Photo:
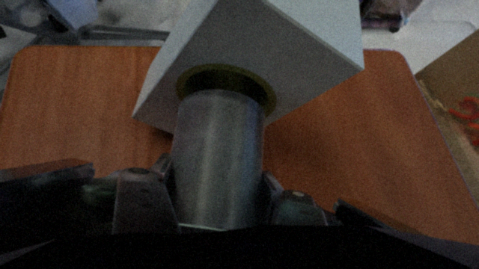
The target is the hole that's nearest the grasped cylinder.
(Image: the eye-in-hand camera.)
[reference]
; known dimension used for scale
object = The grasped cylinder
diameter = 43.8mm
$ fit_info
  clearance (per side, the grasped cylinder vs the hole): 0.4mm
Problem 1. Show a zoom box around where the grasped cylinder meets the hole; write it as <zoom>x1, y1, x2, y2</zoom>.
<zoom>110, 0, 360, 250</zoom>
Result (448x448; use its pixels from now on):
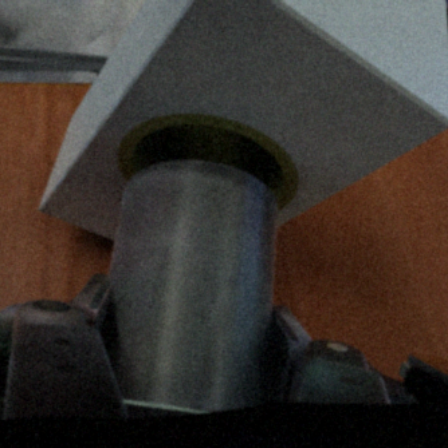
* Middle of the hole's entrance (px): (207, 176)
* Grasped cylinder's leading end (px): (201, 205)
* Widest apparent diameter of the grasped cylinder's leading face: 154 px
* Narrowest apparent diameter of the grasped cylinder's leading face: 80 px
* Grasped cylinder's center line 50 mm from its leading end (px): (179, 379)
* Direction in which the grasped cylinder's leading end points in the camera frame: [0.08, -0.88, 0.47]
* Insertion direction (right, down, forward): [0.14, -0.87, 0.48]
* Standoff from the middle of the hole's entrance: 8.6 mm
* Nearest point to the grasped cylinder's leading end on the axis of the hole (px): (202, 201)
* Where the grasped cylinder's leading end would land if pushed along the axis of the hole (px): (205, 181)
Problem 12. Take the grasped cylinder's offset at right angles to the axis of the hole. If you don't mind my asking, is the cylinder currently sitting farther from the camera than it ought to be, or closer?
farther
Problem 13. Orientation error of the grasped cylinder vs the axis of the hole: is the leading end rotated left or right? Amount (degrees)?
Left, 3 deg
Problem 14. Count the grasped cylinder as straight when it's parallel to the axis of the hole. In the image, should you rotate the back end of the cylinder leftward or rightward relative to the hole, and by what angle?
Leftward, 3°
